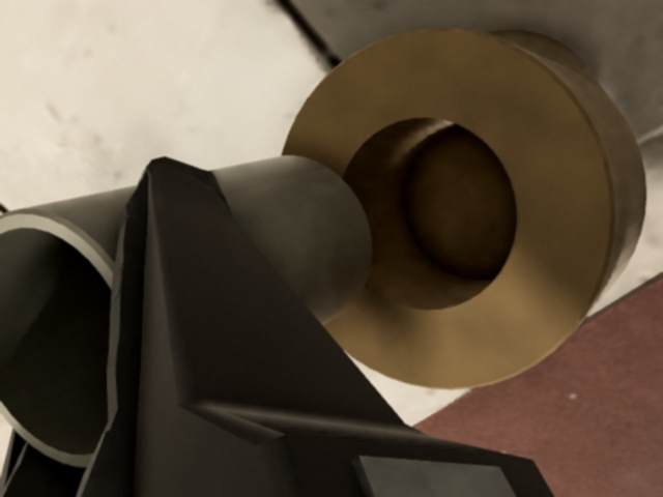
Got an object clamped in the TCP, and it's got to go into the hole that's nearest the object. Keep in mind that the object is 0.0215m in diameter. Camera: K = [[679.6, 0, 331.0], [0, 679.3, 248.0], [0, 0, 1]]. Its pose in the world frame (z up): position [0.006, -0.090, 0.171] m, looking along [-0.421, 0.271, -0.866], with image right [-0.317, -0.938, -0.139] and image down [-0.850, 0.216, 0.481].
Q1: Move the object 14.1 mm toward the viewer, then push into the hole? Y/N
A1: No. Swing the object's rear end 5° toward the top of the picture, pivoting on its leading end. Then make that move, and push it straight in.

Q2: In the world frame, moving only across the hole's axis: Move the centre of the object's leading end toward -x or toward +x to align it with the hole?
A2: +x

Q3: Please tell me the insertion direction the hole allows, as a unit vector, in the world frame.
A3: [-0.40, -0.28, -0.87]

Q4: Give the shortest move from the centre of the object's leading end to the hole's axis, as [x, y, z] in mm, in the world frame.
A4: [1.2, -13.5, 3.7]

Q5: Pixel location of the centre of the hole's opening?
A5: (420, 215)

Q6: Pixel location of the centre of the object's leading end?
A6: (295, 240)

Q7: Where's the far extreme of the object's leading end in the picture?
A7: (230, 256)

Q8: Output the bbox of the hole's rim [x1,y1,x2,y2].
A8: [337, 117, 516, 309]

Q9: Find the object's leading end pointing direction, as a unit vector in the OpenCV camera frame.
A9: [0.47, -0.22, 0.85]

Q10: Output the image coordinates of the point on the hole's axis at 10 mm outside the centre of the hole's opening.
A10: (385, 224)

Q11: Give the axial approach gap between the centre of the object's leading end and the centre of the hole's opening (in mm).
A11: 7.6 mm

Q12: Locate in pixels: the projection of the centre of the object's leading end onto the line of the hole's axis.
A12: (394, 221)

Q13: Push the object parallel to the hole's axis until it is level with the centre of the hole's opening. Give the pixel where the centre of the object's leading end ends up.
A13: (326, 233)

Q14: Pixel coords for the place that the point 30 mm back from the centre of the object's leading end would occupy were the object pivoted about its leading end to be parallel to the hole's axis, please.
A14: (109, 283)

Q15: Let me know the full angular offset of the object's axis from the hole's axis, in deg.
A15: 6°
